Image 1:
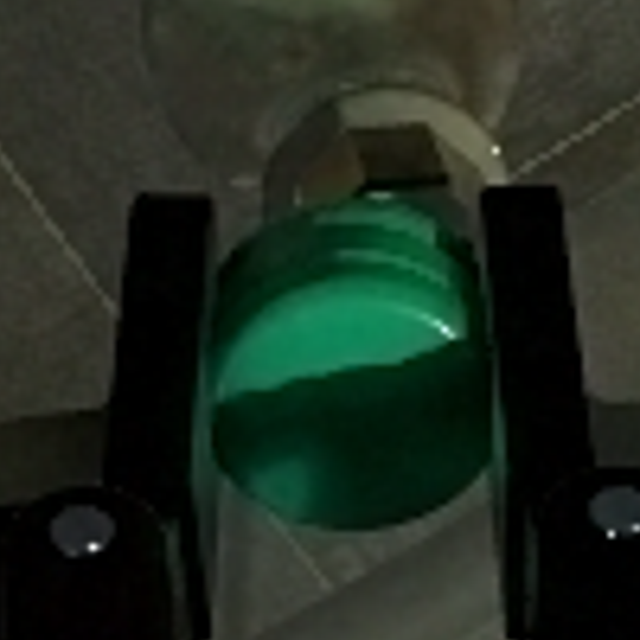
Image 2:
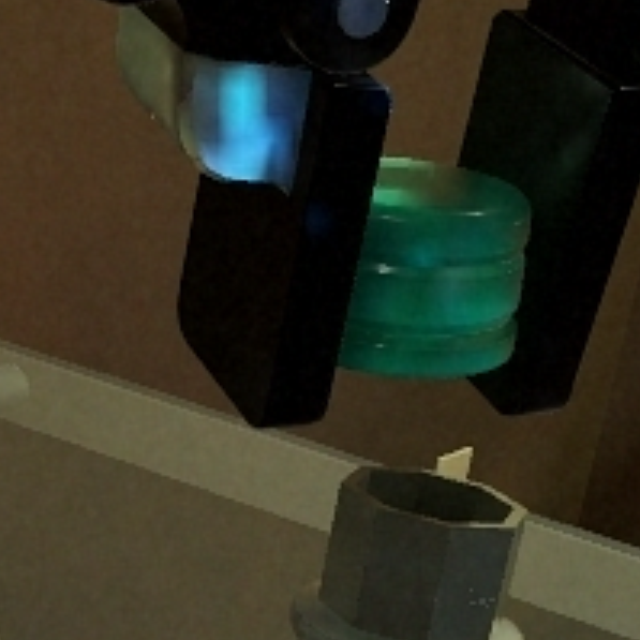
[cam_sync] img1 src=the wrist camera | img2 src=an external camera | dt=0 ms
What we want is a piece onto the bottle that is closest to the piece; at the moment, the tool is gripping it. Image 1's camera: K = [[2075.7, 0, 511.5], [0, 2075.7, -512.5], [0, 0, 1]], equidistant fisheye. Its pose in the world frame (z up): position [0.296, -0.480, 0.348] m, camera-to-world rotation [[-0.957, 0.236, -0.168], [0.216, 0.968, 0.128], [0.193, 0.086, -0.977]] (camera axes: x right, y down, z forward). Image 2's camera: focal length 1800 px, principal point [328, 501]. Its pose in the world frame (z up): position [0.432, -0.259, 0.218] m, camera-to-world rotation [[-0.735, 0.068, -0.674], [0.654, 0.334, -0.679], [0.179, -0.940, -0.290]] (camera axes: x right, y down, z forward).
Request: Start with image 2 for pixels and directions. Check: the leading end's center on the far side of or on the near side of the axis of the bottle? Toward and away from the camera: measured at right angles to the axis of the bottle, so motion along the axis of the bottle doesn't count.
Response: near side
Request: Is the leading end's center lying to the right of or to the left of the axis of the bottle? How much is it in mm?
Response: left, 8.0 mm
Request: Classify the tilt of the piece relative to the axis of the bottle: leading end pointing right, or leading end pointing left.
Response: right
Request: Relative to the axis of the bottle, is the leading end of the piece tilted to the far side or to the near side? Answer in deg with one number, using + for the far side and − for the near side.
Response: 5
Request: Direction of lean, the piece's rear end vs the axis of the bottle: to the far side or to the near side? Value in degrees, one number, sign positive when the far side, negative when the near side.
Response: -5
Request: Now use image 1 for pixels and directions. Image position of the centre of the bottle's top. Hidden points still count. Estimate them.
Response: [408, 265]
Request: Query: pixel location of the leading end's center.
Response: [350, 318]
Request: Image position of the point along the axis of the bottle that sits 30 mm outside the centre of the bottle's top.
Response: [460, 416]
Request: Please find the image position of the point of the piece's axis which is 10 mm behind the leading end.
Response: [352, 375]
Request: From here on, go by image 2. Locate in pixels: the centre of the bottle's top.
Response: [434, 495]
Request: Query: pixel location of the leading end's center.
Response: [389, 340]
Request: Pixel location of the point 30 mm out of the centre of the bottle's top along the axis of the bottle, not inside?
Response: [491, 222]
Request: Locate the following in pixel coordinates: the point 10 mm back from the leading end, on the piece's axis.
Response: [401, 247]
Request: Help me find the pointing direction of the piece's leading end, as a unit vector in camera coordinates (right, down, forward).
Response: [-0.11, 0.92, 0.37]
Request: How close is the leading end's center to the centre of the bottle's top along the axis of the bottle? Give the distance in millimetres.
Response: 16.1 mm
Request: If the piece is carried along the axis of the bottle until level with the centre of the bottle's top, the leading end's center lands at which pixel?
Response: [361, 485]
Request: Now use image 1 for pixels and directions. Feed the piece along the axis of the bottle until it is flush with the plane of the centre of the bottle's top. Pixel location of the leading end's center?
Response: [330, 243]
